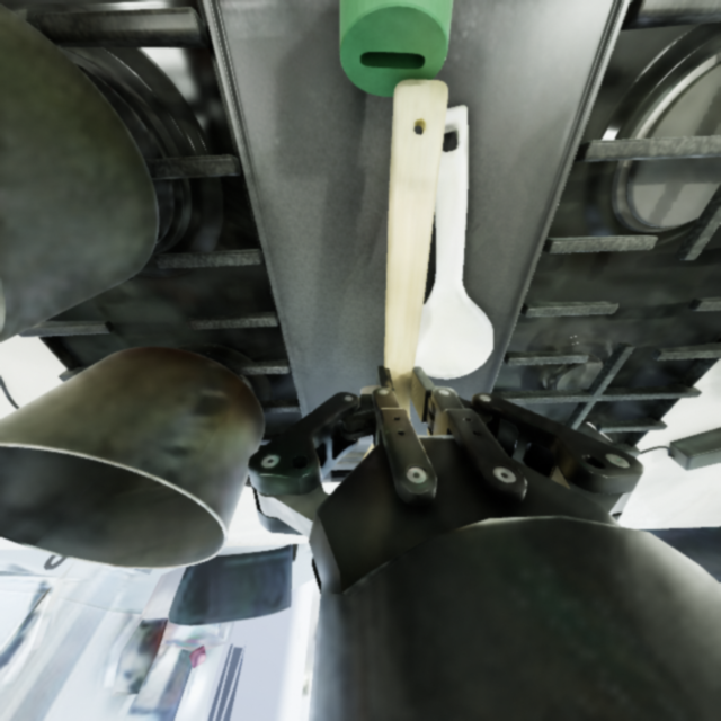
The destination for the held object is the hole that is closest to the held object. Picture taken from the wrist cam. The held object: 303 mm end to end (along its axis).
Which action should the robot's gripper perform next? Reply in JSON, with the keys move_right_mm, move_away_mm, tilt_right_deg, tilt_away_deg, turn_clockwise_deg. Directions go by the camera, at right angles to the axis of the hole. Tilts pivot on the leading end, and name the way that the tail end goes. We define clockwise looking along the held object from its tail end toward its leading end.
{"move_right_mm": -14.0, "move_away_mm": -11.8, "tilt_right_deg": -1, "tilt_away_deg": 1, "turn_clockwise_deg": 0}
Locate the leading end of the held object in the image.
(421, 83)
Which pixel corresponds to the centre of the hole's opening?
(392, 60)
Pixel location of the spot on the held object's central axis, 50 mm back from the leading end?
(413, 203)
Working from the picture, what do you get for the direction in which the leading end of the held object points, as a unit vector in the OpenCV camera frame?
[0.01, -0.95, -0.31]
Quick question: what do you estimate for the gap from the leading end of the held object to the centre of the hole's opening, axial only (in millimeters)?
1.8 mm
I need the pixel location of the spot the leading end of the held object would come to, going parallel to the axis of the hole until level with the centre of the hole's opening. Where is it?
(422, 79)
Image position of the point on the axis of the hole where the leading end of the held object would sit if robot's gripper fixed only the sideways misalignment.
(392, 65)
